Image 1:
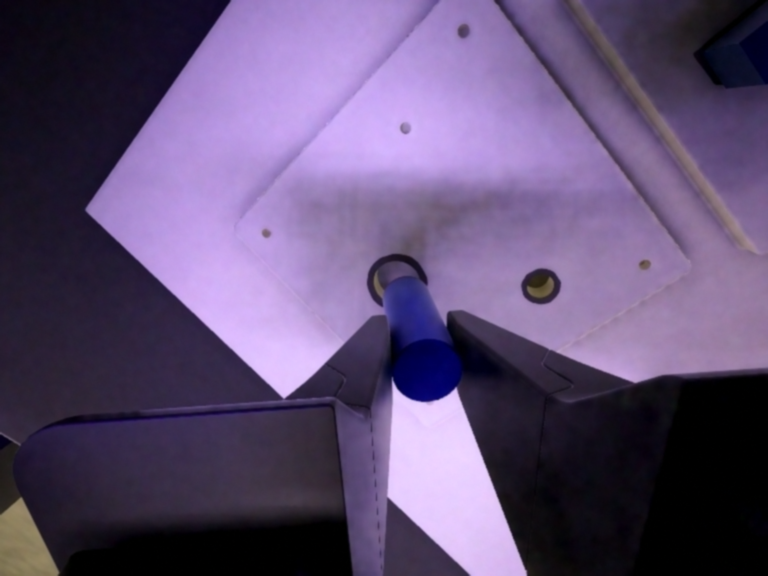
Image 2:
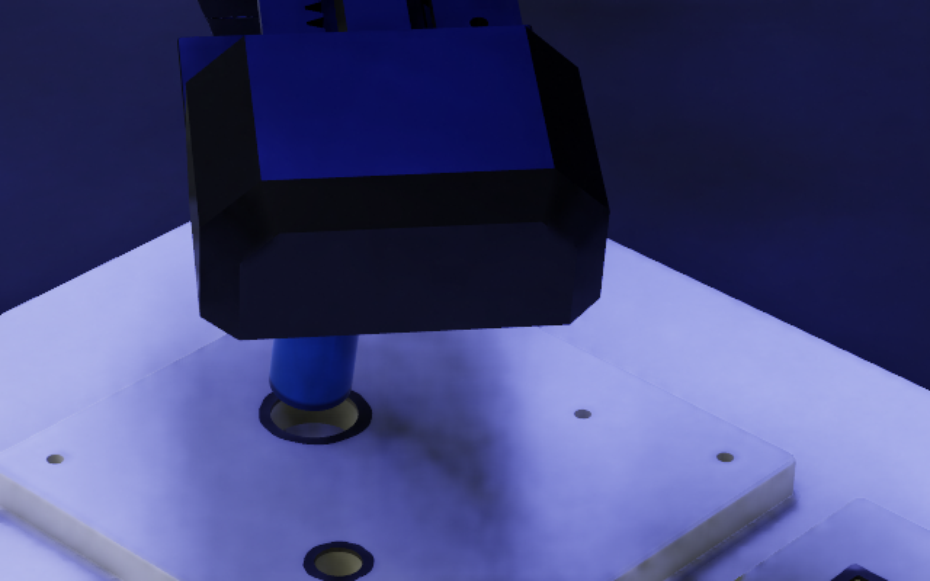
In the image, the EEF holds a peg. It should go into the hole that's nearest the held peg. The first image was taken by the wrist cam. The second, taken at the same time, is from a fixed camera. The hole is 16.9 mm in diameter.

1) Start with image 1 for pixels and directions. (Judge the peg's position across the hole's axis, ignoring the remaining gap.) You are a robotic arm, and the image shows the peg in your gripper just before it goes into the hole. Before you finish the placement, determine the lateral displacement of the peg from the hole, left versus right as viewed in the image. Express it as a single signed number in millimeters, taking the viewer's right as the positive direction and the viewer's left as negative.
+4.7 mm
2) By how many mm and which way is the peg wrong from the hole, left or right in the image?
4.7 mm right
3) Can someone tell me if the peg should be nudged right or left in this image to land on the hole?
It should be nudged left.
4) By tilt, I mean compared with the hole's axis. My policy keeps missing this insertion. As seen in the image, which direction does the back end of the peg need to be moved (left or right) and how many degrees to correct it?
Left, 10 degrees
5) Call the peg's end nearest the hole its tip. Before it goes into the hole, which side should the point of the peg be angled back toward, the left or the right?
It should be angled back toward the right.
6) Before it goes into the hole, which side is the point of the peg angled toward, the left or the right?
It's angled toward the left.
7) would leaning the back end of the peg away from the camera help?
yes
